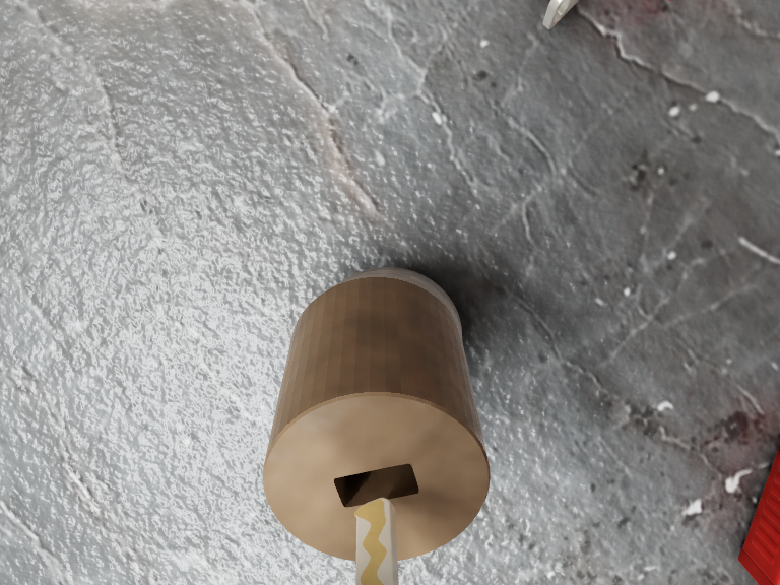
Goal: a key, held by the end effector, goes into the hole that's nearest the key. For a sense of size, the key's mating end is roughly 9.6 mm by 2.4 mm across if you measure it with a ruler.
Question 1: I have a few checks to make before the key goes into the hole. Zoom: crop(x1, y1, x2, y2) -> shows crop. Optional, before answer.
crop(300, 425, 460, 585)
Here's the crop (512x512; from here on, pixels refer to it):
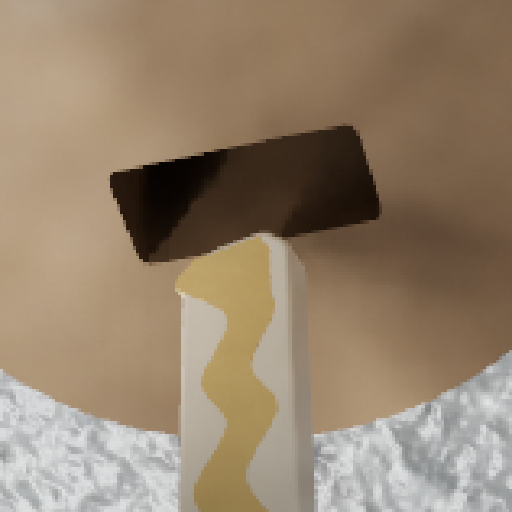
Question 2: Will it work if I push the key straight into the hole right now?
No. Turn the key 12° clockwise, as seen from its tail end. Then guide it straight in.
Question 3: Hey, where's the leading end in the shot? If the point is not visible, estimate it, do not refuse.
(239, 253)
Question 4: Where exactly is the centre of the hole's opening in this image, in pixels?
(246, 196)
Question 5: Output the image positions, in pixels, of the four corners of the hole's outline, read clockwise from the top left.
(104, 172), (355, 121), (385, 219), (141, 267)
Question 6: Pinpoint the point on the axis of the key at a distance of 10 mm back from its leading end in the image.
(241, 393)
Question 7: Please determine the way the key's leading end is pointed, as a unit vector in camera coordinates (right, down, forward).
[-0.03, -0.47, 0.88]
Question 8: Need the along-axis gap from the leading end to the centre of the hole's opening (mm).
5 mm
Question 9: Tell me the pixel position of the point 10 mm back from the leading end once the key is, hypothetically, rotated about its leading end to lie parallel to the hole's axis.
(239, 394)
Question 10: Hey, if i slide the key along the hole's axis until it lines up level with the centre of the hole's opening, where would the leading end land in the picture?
(239, 195)
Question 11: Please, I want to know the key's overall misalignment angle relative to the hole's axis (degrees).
1°
